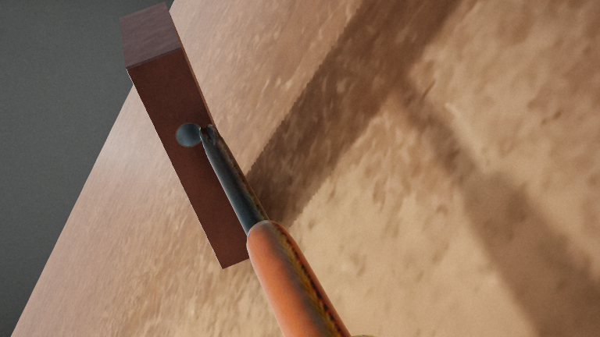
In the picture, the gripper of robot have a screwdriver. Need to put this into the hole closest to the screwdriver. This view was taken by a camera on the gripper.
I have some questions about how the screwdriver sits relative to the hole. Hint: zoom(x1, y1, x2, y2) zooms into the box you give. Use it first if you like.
zoom(150, 80, 290, 220)
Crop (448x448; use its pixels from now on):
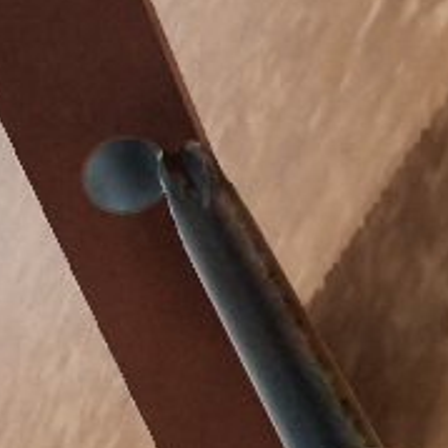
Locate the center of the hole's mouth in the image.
x=126, y=175
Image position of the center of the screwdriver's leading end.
x=180, y=158
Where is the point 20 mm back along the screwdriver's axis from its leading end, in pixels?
x=266, y=320
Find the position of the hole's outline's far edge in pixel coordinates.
x=136, y=208
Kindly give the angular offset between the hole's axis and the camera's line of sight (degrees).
28°
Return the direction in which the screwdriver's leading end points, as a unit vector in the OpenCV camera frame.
[-0.38, -0.54, 0.75]
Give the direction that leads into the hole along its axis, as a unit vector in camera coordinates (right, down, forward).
[-0.28, -0.50, 0.82]
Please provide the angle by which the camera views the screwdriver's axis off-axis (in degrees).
33°
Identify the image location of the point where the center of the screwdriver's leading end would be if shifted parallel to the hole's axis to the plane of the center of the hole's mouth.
x=175, y=144
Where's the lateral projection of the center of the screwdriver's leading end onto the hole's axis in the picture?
x=130, y=188
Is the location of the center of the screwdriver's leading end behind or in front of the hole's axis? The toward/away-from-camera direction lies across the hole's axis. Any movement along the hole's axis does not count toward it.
In front
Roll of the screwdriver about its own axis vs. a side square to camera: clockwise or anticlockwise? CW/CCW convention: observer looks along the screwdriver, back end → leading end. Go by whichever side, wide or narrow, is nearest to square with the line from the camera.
Clockwise
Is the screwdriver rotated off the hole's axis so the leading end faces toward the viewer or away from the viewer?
Toward
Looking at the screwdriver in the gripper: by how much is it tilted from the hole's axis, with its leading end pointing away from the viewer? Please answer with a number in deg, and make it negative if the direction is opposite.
-5
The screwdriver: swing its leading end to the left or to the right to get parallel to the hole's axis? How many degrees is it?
Right, 5°
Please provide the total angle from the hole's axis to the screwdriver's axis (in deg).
7°
